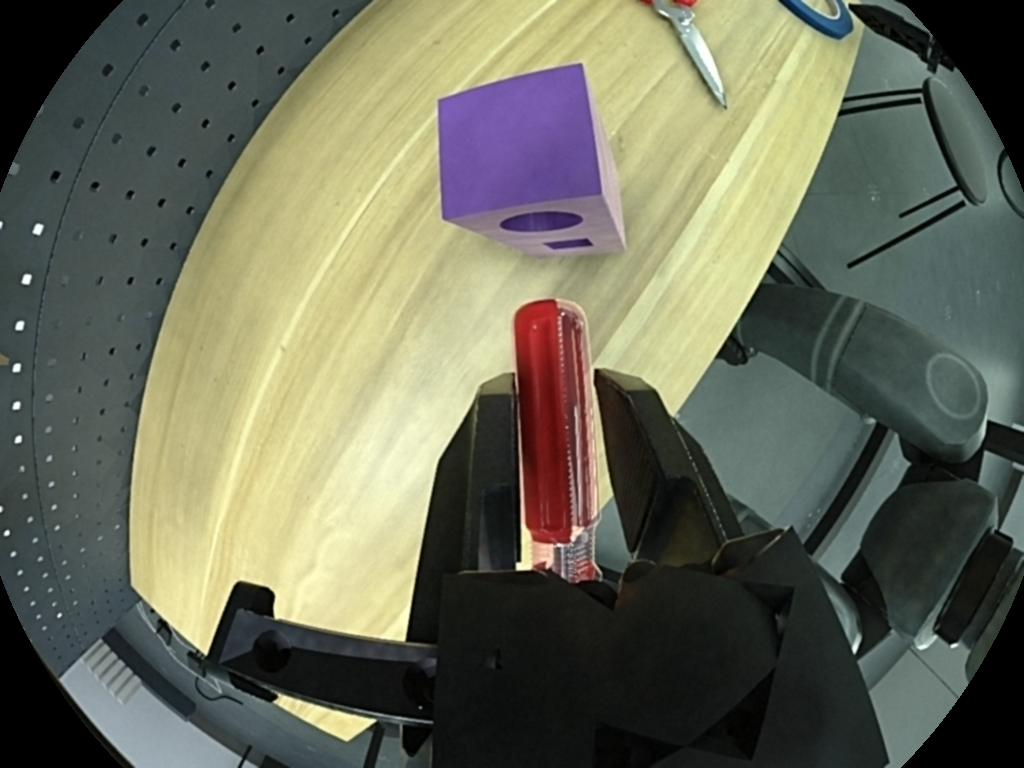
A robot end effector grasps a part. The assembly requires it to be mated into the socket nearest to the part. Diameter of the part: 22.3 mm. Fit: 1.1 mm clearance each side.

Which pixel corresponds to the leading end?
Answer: [547, 306]

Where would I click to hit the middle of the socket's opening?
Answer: [541, 222]

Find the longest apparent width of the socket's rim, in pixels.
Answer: 84 px

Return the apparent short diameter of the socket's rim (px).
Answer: 20 px

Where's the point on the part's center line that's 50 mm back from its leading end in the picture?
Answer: [558, 480]

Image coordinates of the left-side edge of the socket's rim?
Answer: [499, 226]

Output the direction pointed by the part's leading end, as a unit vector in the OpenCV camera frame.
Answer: [-0.06, -0.99, 0.12]

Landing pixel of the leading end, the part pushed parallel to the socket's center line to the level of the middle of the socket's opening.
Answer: [540, 224]

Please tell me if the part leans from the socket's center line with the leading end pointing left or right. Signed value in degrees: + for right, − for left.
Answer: -0.8

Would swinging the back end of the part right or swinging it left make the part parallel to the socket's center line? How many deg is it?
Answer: left, 0.8°

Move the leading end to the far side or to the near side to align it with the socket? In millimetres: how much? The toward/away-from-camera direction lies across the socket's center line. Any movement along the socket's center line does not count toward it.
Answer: near side, 1.6 mm

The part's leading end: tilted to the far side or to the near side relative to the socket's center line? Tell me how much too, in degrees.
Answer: far side, 17.1°

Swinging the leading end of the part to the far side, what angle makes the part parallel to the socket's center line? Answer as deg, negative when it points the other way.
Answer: -17.1
